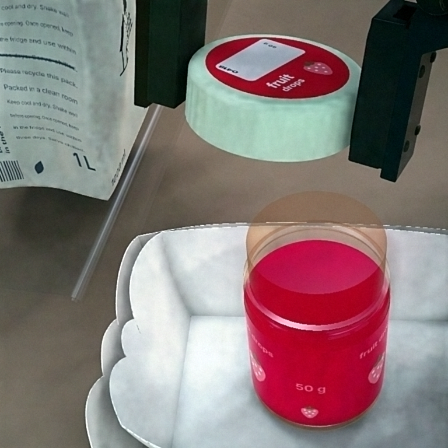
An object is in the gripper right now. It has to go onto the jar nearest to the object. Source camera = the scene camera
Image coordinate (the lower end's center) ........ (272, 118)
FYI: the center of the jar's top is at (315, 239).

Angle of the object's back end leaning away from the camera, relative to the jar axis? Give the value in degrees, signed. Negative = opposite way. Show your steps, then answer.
If it were straight, the object would be seen about 50° from end-on
It's seen about 63° from end-on
Its back end leans 63 - 50 = 13° farther from the camera, so its lower end points closer to the camera
Final answer: 13
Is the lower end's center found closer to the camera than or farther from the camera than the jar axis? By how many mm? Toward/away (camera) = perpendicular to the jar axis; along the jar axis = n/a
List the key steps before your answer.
Lower end at (272, 118), jar at (315, 239)
Gap along the axis ≈ 40.6 mm
Pushed straight on, it lands at (276, 208)
Its miss has a component of 31.9 px farther from the camera
Scale that way ≈ 2.1 px/mm
Offset = 31.9 / 2.1 = 15.2 mm
Final answer: Farther, 15.2 mm
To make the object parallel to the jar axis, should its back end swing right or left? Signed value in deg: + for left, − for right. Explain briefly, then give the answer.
Lower end at (272, 118)
10 mm back along its center line: (275, 89)
If it were straight, that would be at (270, 93)
The difference has a component of 4.3 px right
At about 3.23 px/mm, that's 4.3 / 3.23 = 1.3 mm
Its back end leans asin(1.3 / 10) = 7° that way, so its lower end points left
Final answer: 7
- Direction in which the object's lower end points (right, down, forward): [-0.07, 0.83, 0.56]
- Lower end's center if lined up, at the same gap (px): (316, 149)
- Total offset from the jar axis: 20.3 mm
